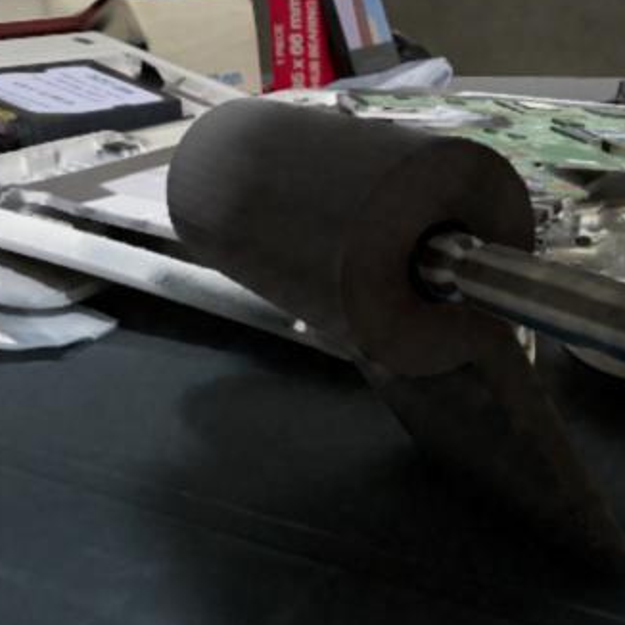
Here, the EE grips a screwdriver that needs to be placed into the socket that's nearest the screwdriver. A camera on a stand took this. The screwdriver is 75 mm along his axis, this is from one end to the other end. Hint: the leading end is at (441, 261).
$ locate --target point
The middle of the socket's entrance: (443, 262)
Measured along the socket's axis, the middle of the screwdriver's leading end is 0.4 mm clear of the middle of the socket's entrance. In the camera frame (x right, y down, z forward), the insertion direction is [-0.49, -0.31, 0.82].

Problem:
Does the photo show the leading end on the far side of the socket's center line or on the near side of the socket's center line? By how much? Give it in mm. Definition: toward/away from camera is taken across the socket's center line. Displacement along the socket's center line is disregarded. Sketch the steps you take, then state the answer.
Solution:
Leading end at (441, 261), socket at (443, 262)
Gap along the axis ≈ 0.4 mm
Pushed straight in, it lands at (439, 260)
Its miss has a component of 4.5 px to the near side
Scale that way ≈ 6.24 px/mm
Offset = 4.5 / 6.24 = 0.7 mm
Answer: 0.7 mm to the near side
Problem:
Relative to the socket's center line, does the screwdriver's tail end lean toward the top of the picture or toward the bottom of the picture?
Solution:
up
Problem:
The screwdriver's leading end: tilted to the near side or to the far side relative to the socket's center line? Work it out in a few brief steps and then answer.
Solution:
If it were straight, the screwdriver would be seen about 40° from end-on
It's seen about 35° from end-on
Its tail end leans 40 - 35 = 5° to the near side, so its leading end points to the far side
Answer: far side
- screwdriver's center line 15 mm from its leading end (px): (517, 286)
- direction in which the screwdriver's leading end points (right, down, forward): [-0.42, -0.26, 0.87]
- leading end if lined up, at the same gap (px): (445, 263)
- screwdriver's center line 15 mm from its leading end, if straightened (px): (525, 293)
